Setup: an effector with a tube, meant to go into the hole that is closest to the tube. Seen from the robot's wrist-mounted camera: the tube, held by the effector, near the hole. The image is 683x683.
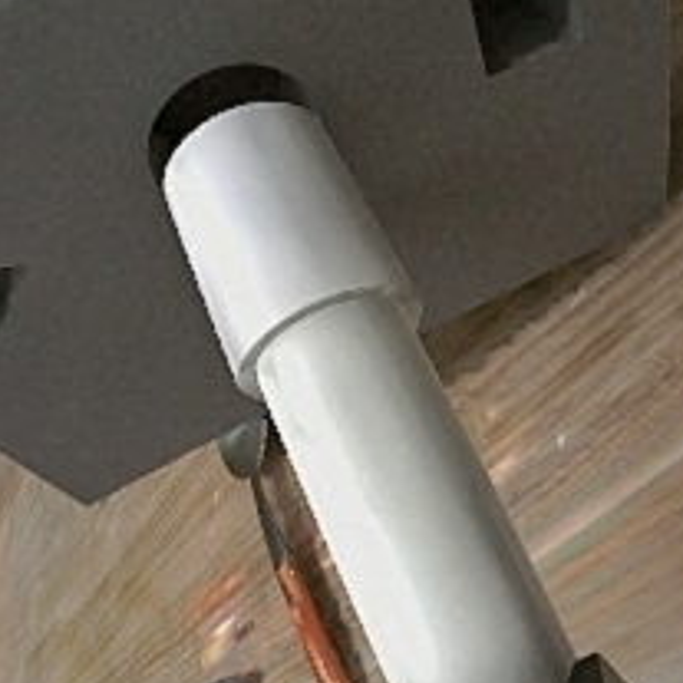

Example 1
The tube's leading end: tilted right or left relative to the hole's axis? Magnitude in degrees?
0°
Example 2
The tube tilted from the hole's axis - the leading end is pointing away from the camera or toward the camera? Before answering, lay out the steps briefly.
Leading end at (246, 166)
50 mm back along its center line: (346, 377)
If it were straight, that would be at (328, 344)
The difference has a component of 43.9 px away from the camera
At about 3.85 px/mm, that's 43.9 / 3.85 = 11.4 mm
Its back end leans asin(11.4 / 50) = 13° that way, so its leading end points toward the camera
Answer: toward
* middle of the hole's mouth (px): (235, 142)
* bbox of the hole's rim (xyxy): [147, 63, 319, 213]
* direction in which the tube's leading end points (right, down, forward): [-0.40, -0.86, 0.30]
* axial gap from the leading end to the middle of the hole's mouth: 6.3 mm
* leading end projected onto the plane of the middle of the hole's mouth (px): (239, 151)
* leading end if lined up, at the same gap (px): (242, 158)
